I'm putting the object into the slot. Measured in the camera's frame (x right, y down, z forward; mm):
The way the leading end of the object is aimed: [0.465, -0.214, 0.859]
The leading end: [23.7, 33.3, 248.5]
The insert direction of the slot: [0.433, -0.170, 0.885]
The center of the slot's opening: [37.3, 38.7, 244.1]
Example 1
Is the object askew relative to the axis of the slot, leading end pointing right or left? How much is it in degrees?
Right, 2°
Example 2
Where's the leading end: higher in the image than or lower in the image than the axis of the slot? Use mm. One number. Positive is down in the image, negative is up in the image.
-4.5
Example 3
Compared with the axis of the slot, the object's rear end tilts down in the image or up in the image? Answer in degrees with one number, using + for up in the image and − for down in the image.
-3
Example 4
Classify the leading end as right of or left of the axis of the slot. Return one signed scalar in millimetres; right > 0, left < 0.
-14.6
